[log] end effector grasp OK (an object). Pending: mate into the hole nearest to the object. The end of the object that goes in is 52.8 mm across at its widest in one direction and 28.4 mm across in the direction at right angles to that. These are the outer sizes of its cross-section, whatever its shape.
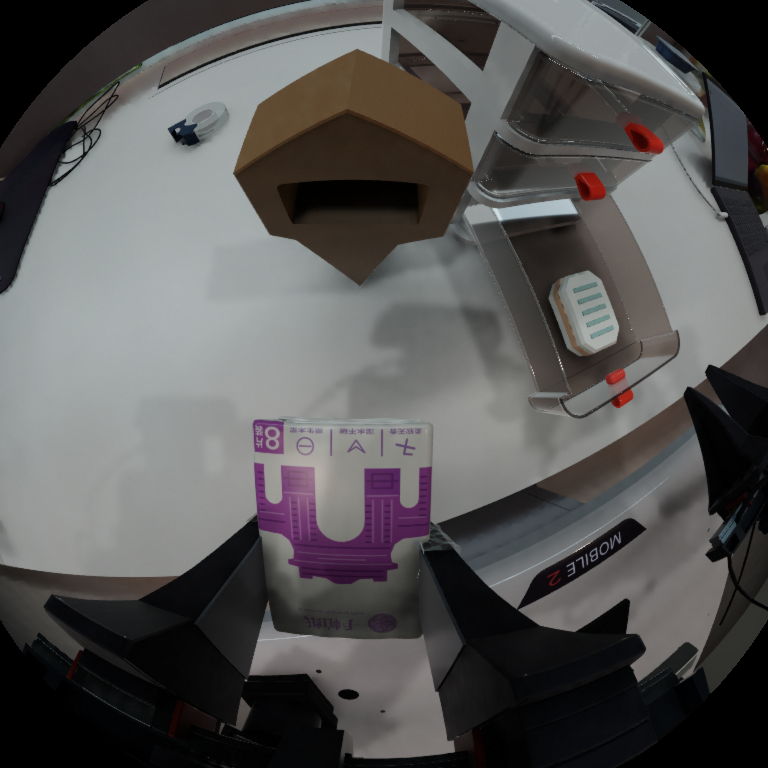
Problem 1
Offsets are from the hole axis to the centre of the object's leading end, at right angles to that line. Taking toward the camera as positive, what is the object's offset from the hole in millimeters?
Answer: 2.9 mm
